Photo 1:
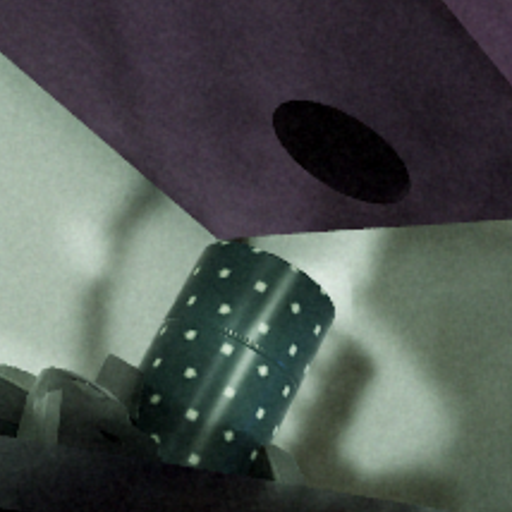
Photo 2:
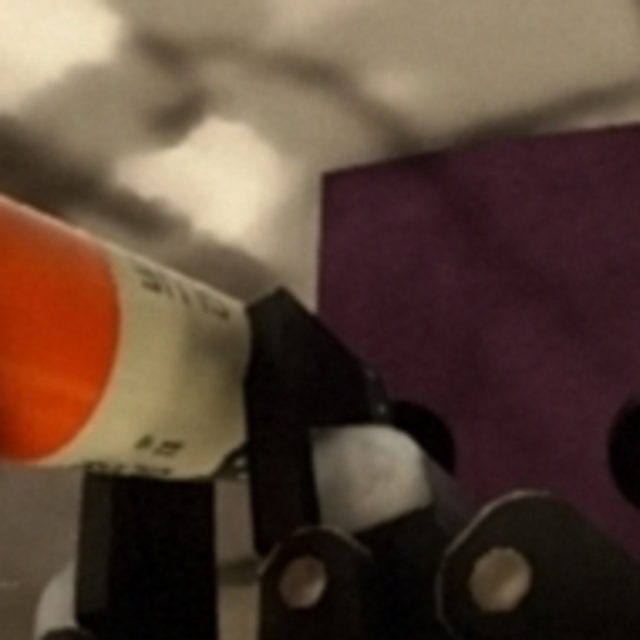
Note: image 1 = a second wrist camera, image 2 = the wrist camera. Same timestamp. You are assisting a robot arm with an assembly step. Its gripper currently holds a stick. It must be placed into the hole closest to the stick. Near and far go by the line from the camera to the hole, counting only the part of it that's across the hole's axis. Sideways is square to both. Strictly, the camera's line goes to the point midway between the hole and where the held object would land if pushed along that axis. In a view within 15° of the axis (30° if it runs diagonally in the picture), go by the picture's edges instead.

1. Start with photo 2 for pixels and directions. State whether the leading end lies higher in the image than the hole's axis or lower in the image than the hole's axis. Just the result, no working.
higher
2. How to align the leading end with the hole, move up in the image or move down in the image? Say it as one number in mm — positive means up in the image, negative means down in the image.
-2.3
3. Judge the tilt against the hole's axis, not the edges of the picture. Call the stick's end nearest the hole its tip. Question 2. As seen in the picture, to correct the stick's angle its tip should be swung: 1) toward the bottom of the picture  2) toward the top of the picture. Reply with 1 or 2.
1
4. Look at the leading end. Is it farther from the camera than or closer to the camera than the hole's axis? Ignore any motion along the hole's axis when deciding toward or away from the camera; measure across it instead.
farther
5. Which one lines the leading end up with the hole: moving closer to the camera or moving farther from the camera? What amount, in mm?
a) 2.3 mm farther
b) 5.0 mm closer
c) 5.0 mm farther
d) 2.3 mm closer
b
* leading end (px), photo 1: (269, 283)
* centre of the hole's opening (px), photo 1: (340, 154)
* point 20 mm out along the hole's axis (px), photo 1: (283, 247)
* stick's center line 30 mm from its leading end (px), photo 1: (191, 433)
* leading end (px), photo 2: (330, 420)
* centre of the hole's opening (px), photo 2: (393, 462)
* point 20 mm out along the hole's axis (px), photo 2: (357, 446)
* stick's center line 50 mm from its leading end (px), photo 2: (158, 376)
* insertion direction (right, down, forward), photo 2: [0.41, 0.22, 0.89]
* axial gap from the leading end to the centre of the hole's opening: 24.9 mm
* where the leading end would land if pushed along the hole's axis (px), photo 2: (378, 443)
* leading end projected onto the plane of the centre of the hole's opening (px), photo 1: (339, 170)
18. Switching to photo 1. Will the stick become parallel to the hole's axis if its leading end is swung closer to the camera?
yes
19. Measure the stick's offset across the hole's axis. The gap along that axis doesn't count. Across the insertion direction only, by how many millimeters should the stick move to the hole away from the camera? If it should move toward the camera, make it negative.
-5.4 mm
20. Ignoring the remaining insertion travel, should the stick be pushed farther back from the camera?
No.
